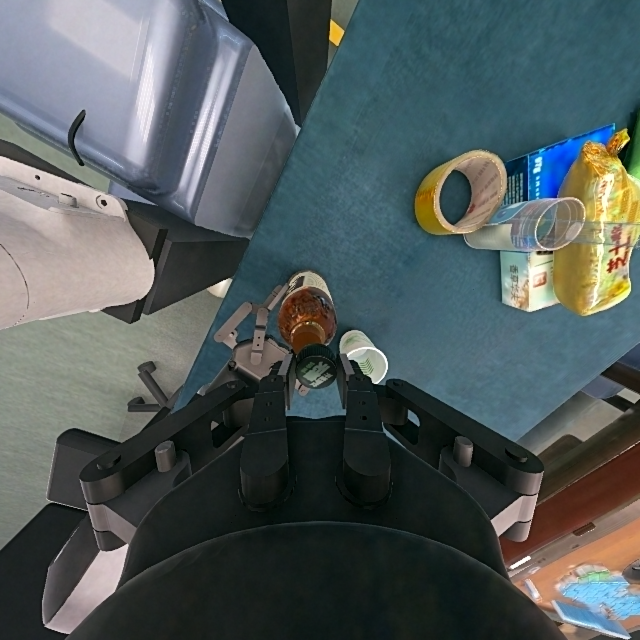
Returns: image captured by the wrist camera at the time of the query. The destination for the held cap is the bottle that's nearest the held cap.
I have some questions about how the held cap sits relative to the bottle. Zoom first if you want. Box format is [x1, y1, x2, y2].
[280, 300, 380, 400]
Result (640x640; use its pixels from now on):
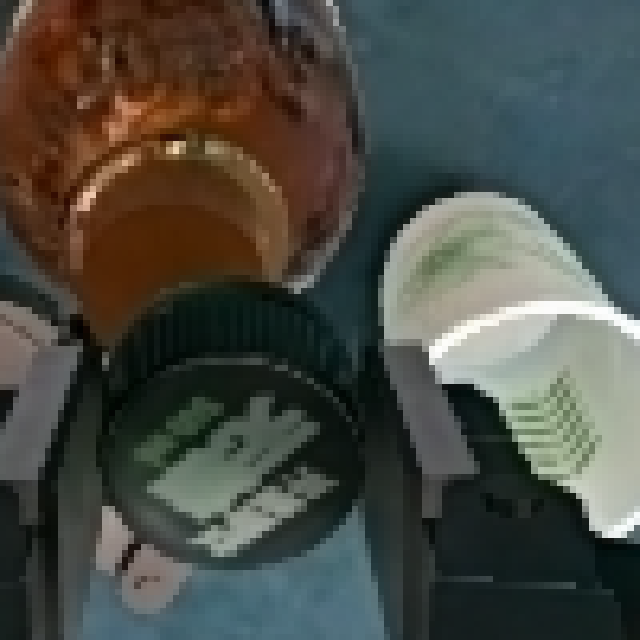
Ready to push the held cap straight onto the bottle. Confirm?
No. Swing the held cap's back end 2° closer to the camera, pivoting on its leading end. Shift the held cap 7.7 mm left and 4.5 mm closer to the camera. Then guide it straight on.
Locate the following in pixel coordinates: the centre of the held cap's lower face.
(230, 385)
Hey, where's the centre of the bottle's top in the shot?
(172, 290)
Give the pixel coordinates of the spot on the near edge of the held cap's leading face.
(235, 275)
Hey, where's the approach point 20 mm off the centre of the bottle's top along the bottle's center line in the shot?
(166, 370)
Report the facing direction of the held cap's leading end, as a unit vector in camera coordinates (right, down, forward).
[-0.02, -0.40, 0.92]
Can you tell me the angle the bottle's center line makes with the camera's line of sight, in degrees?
28
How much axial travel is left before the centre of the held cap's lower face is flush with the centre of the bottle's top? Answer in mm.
15.8 mm
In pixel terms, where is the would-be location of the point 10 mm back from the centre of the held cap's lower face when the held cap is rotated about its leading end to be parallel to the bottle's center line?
(231, 432)
